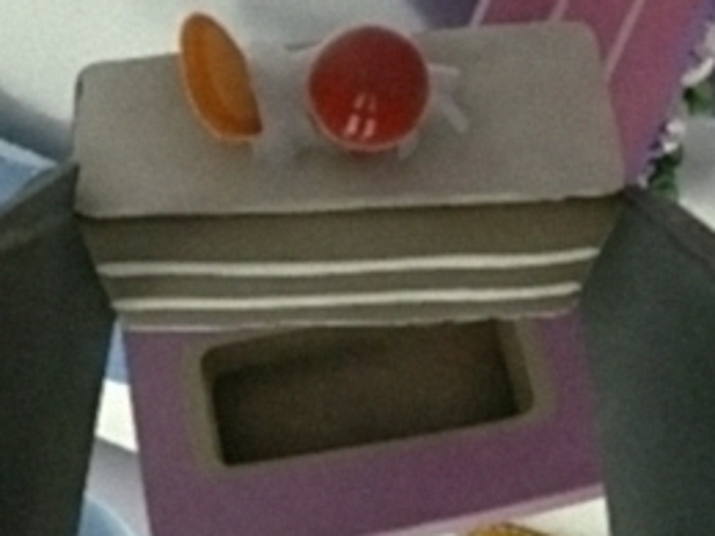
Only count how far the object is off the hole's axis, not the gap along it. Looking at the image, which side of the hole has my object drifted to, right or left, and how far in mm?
Left, 4.9 mm

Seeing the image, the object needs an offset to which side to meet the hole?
The right

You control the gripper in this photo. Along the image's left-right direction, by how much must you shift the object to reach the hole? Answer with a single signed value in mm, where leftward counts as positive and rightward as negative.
-4.9 mm

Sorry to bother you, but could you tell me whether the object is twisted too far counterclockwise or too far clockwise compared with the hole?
Clockwise

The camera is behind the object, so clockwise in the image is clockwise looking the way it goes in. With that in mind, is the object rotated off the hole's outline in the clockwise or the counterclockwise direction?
It's rotated off in the clockwise direction.

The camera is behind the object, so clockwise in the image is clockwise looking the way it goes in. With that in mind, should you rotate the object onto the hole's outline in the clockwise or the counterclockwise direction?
Rotate it in the counterclockwise direction.

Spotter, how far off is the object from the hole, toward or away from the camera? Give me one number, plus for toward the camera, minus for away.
+1.6 mm

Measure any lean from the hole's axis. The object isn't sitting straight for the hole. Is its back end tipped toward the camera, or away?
Away
